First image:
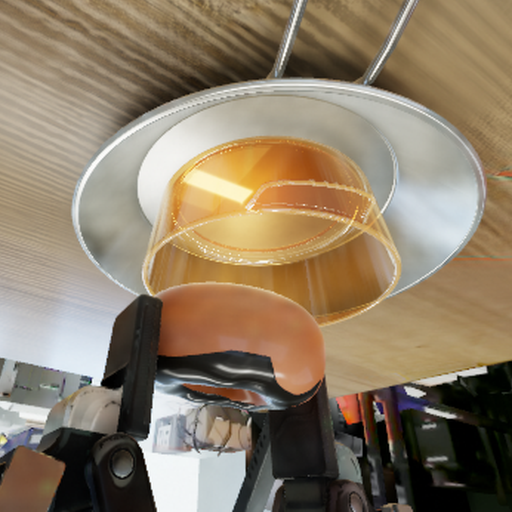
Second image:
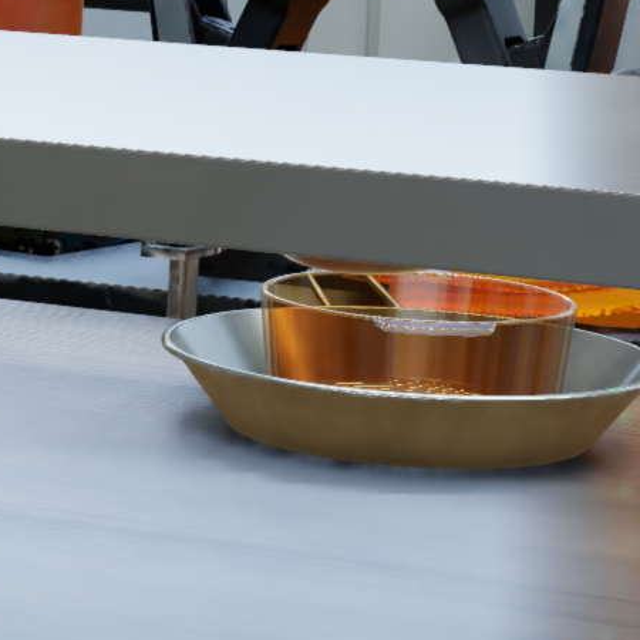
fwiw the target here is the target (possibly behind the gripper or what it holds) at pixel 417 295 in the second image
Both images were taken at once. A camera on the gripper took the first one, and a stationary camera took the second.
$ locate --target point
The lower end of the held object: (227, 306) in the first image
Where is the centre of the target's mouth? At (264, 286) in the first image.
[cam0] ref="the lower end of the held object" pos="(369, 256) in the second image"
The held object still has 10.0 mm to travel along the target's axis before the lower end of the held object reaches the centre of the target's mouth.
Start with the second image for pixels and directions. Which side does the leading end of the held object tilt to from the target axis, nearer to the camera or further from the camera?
further
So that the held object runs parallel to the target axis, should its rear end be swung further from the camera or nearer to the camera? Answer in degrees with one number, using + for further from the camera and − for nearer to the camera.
7
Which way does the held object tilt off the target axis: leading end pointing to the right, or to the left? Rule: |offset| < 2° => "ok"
ok
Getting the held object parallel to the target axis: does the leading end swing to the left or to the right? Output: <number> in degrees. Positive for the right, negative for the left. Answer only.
-1
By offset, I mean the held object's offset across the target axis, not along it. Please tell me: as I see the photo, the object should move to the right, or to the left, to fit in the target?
To the right
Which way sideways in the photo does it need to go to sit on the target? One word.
right
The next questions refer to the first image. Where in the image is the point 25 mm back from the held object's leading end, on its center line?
(221, 385)
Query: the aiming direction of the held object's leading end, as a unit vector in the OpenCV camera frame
[0.12, -0.89, 0.44]
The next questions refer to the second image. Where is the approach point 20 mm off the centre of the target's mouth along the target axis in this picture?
(421, 223)
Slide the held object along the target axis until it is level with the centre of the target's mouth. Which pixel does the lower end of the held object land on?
(367, 291)
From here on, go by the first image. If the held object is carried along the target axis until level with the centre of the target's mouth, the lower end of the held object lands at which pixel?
(227, 279)
